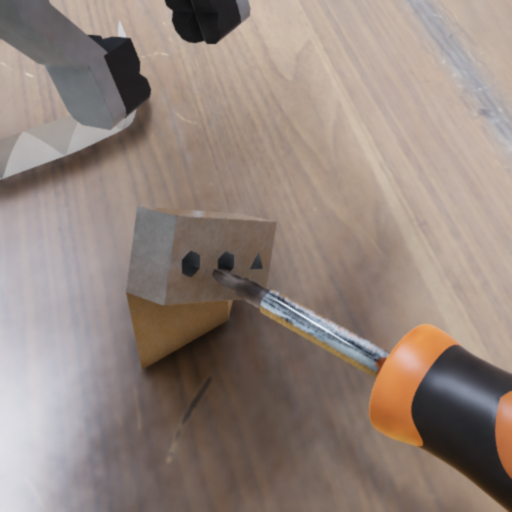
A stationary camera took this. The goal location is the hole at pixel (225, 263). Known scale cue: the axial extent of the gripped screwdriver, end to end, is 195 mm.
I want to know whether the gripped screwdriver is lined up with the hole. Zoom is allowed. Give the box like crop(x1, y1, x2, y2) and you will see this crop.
crop(160, 220, 300, 360)
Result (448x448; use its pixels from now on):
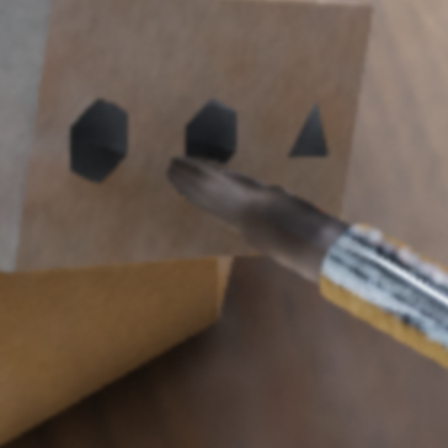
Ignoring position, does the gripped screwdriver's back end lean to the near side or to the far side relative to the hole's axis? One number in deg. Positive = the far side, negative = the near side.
4
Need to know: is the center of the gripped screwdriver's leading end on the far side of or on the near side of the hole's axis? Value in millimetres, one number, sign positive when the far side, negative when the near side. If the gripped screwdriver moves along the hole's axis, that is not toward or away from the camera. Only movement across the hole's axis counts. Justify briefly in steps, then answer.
Leading end at (174, 165), hole at (211, 139)
Gap along the axis ≈ 4.3 mm
Pushed straight in, it lands at (145, 156)
Its miss has a component of 58.1 px to the near side
Scale that way ≈ 6.15 px/mm
Offset = 58.1 / 6.15 = 9.4 mm
=> -9.4
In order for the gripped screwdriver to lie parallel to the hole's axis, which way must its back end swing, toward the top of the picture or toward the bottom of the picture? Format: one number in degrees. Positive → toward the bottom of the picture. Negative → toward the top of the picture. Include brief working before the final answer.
Leading end at (174, 165)
30 mm back along its center line: (390, 284)
If it were straight, that would be at (397, 231)
The difference has a component of 53.5 px toward the bottom of the picture
At about 10.32 px/mm, that's 53.5 / 10.32 = 5.2 mm
Its back end leans asin(5.2 / 30) = 10° that way, so its leading end points toward the top of the picture
=> -10
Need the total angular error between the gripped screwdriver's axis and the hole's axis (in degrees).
11
